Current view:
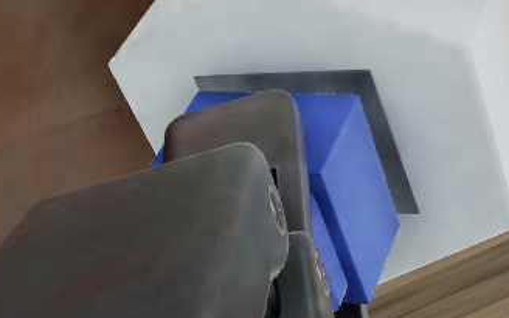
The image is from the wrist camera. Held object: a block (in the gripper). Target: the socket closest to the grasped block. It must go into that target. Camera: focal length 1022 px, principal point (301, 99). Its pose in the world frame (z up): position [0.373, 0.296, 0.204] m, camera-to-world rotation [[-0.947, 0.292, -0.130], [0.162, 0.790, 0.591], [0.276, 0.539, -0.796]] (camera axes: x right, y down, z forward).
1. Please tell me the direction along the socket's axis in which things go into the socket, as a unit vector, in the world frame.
[-0.59, -0.06, -0.80]
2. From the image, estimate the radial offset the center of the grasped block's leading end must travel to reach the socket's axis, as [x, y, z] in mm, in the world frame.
[-0.7, -1.4, 0.6]
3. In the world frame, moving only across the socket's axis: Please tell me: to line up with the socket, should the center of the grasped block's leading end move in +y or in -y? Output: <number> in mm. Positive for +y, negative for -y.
-1.4
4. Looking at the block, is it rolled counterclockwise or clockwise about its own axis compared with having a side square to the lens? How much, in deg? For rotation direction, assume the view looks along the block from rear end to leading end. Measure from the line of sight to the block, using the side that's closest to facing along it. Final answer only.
Counterclockwise, 35.6°
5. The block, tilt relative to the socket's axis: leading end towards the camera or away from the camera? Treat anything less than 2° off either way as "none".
none
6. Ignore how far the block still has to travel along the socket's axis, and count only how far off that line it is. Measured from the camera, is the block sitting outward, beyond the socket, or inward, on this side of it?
Outward
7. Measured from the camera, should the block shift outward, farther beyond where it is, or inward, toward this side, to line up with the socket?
Inward
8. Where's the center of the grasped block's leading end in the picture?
(300, 158)
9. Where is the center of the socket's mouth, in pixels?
(307, 145)
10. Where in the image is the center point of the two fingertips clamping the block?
(266, 193)
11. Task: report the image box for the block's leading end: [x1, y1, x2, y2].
[197, 89, 401, 224]
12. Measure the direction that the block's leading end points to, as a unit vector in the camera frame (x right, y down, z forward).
[0.36, -0.65, 0.67]
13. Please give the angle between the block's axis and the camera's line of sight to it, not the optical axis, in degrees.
50.7°
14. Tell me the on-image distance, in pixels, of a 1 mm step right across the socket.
5.5
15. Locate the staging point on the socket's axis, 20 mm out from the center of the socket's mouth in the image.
(268, 226)
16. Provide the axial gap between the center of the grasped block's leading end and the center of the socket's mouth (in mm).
1.9 mm
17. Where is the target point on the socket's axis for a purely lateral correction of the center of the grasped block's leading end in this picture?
(304, 153)
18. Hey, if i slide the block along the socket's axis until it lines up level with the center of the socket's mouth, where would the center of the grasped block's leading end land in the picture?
(304, 150)
